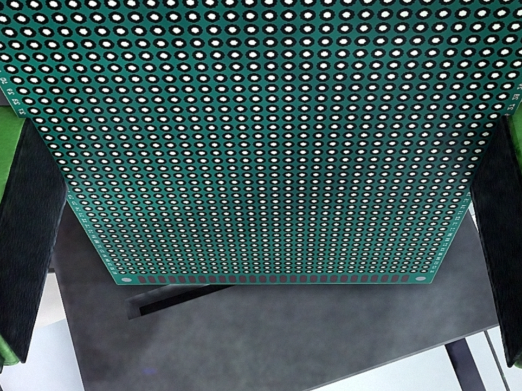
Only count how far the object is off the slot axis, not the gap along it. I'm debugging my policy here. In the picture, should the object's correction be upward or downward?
Upward
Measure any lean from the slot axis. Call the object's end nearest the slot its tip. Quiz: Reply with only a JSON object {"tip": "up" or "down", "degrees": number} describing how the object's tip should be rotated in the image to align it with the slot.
{"tip": "up", "degrees": 15}
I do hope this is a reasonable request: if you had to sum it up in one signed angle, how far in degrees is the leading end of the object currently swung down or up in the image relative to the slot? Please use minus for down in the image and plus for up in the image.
-15°
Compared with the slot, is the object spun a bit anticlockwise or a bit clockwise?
clockwise
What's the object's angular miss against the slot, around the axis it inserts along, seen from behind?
18 degrees clockwise
